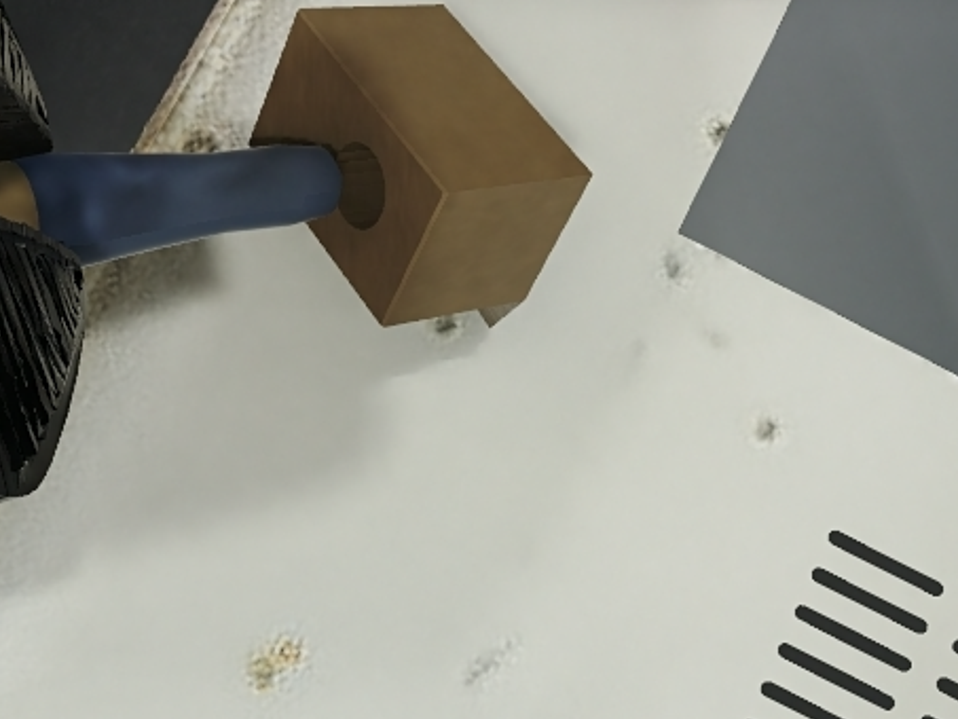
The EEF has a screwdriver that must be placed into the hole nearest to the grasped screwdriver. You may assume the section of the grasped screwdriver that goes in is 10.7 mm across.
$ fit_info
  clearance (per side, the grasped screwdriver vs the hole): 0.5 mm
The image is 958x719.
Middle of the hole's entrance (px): (358, 186)
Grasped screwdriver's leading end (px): (333, 179)
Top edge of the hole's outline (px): (353, 142)
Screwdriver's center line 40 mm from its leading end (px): (50, 213)
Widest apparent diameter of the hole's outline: 88 px
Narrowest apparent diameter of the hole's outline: 51 px
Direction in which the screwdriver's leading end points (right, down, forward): [0.76, -0.14, 0.63]
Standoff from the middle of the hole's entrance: 2.0 mm
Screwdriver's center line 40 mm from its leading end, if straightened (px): (55, 211)
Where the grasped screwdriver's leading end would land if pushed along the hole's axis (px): (345, 178)
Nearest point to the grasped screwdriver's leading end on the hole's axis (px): (346, 187)
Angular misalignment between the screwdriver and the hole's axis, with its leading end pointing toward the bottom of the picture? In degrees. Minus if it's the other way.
0
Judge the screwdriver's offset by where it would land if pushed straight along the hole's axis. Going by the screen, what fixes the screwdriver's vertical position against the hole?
Bring it lower
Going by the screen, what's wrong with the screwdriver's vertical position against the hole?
It's high
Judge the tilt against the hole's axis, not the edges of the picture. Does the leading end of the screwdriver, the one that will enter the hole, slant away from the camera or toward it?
toward
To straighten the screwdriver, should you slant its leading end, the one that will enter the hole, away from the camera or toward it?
away
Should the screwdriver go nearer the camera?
Yes
